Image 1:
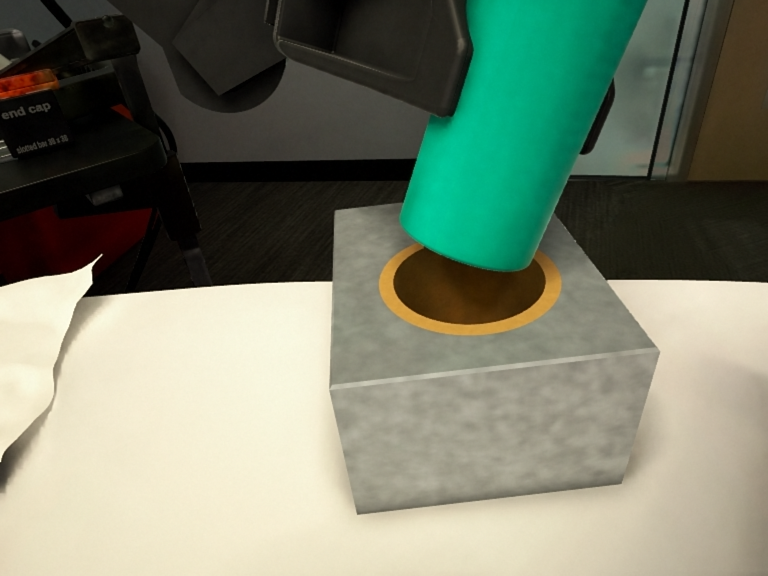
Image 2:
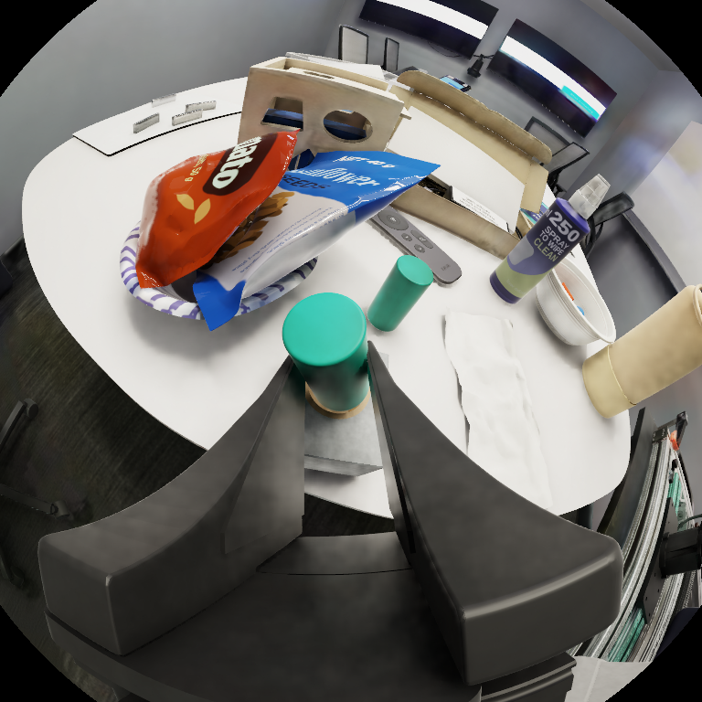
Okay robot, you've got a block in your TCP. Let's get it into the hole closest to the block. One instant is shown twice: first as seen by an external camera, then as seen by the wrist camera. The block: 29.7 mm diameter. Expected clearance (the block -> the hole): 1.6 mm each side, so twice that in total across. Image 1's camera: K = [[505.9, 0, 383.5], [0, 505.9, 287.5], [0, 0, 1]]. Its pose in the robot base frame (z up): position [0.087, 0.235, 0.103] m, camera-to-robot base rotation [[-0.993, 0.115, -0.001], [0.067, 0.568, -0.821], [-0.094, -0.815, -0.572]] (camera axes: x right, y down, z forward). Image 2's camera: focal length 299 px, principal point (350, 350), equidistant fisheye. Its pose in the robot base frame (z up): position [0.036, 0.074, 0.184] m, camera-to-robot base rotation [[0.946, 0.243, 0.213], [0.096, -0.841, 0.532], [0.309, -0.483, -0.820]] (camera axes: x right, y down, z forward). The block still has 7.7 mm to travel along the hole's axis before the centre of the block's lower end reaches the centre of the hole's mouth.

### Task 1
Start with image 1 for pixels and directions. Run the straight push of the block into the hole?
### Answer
No. Swing the block's top 20 degrees left and 12 degrees towards the camera, pivoting on its lower end. Move the block 2.7 mm towards the camera. Then push it straight in.
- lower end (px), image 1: (463, 240)
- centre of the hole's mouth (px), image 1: (467, 276)
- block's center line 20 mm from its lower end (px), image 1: (497, 149)
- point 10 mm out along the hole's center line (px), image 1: (467, 237)
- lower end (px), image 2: (341, 384)
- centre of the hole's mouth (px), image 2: (337, 384)
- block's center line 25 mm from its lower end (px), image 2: (335, 365)
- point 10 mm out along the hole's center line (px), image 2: (342, 377)
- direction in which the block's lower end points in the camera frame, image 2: [0.08, 0.43, 0.90]
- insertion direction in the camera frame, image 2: [-0.31, 0.48, 0.82]
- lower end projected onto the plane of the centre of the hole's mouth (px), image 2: (337, 389)
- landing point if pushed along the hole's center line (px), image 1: (463, 270)
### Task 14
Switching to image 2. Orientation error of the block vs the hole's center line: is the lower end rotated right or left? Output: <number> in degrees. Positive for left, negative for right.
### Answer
-22
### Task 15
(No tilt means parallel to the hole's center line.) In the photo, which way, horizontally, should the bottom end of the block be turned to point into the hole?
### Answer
Left
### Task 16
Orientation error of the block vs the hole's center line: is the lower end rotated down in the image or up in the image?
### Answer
up
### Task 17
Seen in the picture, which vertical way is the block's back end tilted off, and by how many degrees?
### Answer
Down, 5°
